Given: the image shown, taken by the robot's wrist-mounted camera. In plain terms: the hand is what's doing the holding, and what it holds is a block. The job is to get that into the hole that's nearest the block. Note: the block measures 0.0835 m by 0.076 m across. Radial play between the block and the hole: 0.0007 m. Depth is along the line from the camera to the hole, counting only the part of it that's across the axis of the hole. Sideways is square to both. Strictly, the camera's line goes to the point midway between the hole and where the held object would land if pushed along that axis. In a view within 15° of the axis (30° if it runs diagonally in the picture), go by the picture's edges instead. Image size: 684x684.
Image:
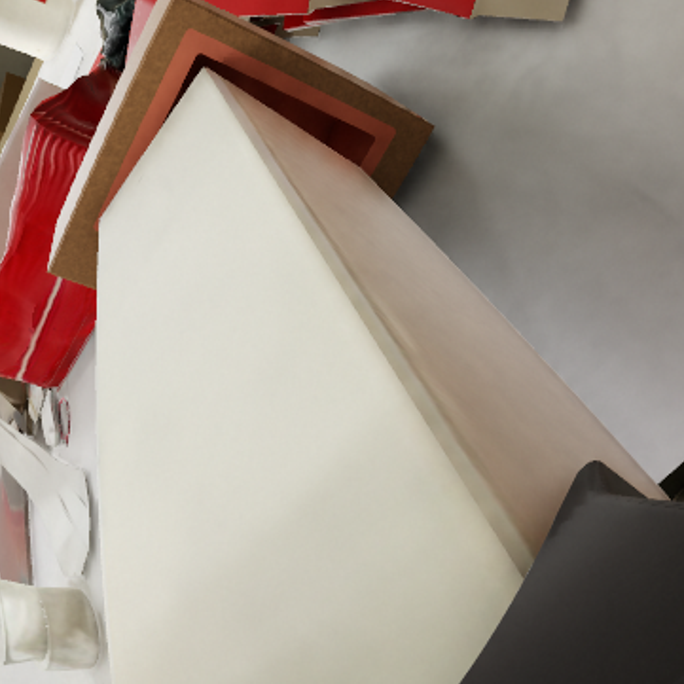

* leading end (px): [234, 195]
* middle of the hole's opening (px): [248, 180]
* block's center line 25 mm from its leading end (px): [247, 225]
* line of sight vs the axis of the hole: 28°
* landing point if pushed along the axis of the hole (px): [233, 194]
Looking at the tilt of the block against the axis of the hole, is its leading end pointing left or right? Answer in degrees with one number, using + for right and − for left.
-1
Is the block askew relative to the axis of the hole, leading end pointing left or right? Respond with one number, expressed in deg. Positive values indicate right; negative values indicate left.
-1
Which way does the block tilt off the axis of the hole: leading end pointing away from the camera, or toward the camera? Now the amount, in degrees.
0°
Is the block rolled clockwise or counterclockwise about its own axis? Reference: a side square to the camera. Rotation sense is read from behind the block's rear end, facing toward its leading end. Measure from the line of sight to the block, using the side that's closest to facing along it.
counterclockwise
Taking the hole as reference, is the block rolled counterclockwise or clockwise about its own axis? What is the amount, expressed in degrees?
8° clockwise
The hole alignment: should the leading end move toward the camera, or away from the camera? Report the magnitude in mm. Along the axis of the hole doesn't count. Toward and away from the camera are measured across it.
3.1 mm toward
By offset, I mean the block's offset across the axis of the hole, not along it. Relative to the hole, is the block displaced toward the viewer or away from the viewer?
Away from the viewer
